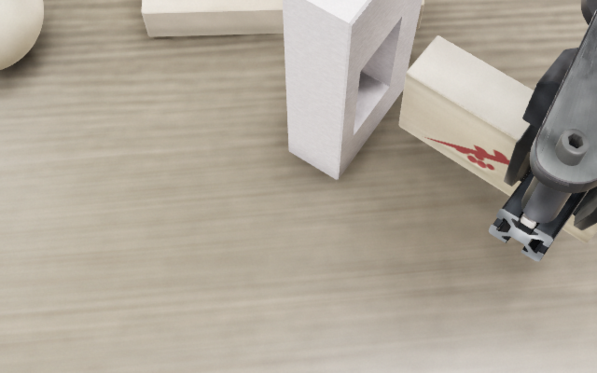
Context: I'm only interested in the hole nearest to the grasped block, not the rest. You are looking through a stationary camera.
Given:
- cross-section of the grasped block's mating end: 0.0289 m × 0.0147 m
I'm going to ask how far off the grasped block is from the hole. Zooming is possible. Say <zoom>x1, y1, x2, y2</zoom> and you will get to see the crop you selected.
<zoom>260, 0, 560, 300</zoom>
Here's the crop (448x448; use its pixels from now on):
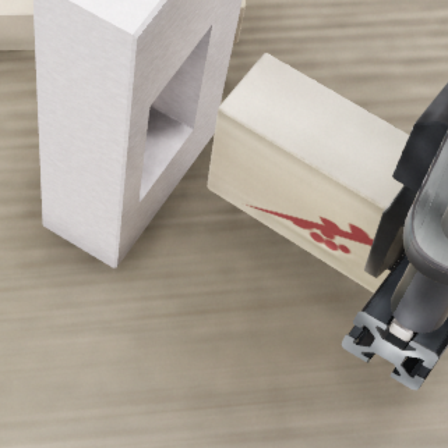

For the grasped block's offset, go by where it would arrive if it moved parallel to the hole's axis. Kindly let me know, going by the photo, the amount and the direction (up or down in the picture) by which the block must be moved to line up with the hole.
Down, 5 mm

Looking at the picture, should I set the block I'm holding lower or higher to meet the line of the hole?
lower

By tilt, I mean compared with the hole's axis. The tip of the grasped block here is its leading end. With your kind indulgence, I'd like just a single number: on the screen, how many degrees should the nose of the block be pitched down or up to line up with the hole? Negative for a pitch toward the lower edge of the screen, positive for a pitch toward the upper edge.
-2.4°

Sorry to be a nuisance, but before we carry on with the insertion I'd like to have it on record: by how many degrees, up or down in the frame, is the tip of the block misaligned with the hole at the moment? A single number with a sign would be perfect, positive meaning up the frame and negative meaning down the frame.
+2.4°

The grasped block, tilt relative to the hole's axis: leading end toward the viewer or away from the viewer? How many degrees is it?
3.5° away

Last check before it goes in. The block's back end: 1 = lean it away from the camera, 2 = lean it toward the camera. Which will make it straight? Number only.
1

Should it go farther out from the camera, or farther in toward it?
Farther in toward the camera, 6 mm.

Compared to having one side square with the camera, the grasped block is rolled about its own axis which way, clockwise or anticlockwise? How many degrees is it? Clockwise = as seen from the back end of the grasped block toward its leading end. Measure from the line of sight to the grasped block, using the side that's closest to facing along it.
29.7° clockwise

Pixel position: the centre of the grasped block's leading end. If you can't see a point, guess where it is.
(233, 123)

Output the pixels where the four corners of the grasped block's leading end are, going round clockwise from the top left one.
(264, 50), (248, 136), (205, 188), (216, 107)

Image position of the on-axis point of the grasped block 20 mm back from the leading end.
(325, 178)

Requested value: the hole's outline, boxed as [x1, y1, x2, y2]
[138, 23, 212, 203]

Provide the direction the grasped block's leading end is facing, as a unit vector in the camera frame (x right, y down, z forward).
[-0.79, -0.54, 0.29]

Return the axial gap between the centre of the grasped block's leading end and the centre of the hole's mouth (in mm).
9

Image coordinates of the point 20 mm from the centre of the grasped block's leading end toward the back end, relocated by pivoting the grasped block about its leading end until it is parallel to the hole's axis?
(328, 175)

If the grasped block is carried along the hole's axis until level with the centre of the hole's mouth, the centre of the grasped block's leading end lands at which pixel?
(192, 100)
